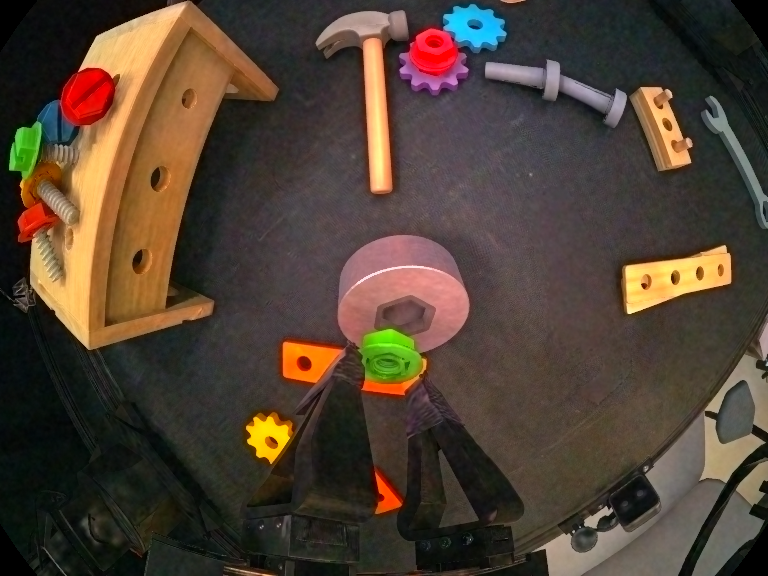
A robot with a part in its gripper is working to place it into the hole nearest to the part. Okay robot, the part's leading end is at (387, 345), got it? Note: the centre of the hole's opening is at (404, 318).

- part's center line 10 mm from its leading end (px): (386, 362)
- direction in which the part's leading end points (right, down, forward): [0.04, -0.68, 0.74]
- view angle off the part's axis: 53.2°
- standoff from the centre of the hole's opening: 17 mm
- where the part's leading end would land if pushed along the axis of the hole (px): (385, 320)
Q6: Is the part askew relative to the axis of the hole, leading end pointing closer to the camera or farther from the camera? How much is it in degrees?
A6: farther, 0.8°
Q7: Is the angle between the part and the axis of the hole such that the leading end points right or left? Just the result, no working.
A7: right
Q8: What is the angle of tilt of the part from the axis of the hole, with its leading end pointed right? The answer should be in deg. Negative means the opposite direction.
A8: 5.5
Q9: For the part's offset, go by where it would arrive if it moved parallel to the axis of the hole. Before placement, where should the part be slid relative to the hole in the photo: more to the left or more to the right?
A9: It should be slid more to the right.
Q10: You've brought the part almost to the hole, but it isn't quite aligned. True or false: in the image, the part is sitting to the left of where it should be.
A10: True
